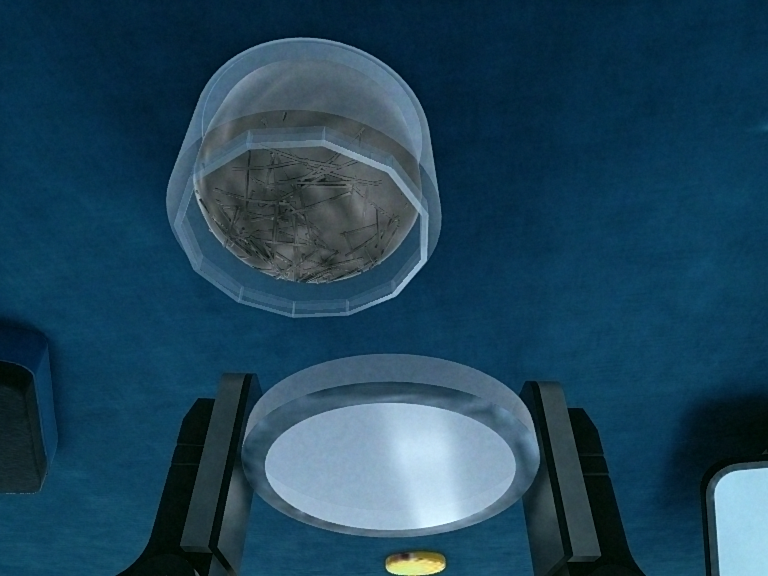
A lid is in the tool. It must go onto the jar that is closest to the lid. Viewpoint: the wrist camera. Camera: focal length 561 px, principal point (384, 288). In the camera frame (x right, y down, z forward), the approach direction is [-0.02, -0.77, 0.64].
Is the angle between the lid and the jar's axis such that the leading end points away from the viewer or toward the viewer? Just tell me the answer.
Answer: Away

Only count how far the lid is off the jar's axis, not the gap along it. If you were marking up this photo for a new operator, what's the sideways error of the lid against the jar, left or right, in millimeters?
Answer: Right, 19.4 mm

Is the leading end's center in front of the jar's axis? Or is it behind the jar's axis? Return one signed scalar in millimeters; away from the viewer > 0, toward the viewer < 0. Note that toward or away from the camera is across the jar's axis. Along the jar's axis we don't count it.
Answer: 26.0

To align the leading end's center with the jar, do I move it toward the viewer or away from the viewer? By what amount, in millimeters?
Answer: Toward, 26.0 mm
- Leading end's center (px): (390, 445)
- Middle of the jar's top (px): (305, 243)
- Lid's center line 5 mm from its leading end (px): (390, 466)
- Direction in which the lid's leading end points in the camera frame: [0.01, -0.68, 0.73]
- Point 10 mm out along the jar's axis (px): (302, 278)
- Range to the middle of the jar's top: 12.5 cm
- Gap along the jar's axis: 35.0 mm
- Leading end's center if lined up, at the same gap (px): (292, 384)
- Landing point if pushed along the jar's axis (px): (385, 316)
